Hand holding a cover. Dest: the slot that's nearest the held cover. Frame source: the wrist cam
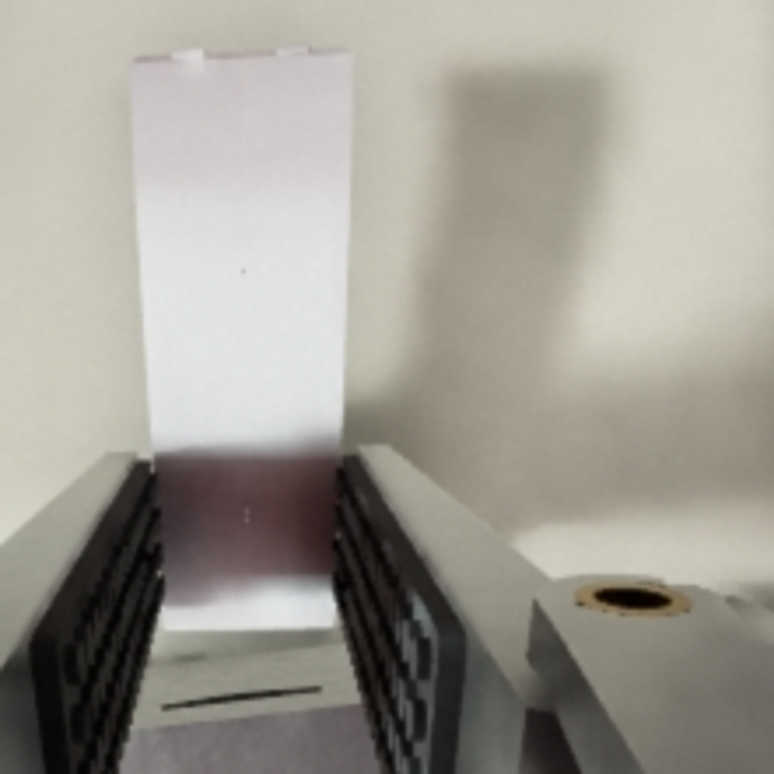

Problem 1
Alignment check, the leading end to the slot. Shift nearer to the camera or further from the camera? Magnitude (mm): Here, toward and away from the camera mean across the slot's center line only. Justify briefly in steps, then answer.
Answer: Leading end at (248, 626), slot at (239, 697)
Gap along the axis ≈ 12.7 mm
Pushed straight in, it lands at (258, 707)
Its miss has a component of 12.4 px nearer to the camera
Scale that way ≈ 1.94 px/mm
Offset = 12.4 / 1.94 = 6.4 mm
Final answer: Further, 6.4 mm
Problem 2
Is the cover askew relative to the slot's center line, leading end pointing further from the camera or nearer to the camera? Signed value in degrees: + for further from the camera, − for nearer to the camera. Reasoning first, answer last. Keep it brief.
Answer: If it were straight, the cover would be seen about 77° from end-on
It's seen about 69° from end-on
Its rear end leans 77 - 69 = 8° nearer to the camera, so its leading end points further from the camera
Final answer: 8
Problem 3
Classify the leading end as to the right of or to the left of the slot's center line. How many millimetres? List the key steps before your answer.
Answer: Leading end at (248, 626), slot at (239, 697)
Gap along the axis ≈ 12.7 mm
Pushed straight in, it lands at (258, 707)
Its miss has a component of 17.4 px to the right
Scale that way ≈ 6.34 px/mm
Offset = 17.4 / 6.34 = 2.7 mm
Final answer: Right, 2.7 mm
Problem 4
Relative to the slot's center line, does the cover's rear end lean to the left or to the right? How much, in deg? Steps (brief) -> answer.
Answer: Leading end at (248, 626)
50 mm back along its center line: (243, 246)
If it were straight, that would be at (200, 254)
The difference has a component of 41.6 px to the right
At about 7.88 px/mm, that's 41.6 / 7.88 = 5.3 mm
Its rear end leans asin(5.3 / 50) = 6° that way, so its leading end points to the left
Final answer: Right, 6 degrees
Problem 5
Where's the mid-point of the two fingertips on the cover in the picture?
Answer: (247, 532)
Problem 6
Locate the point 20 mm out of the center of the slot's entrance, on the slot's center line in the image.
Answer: (223, 573)
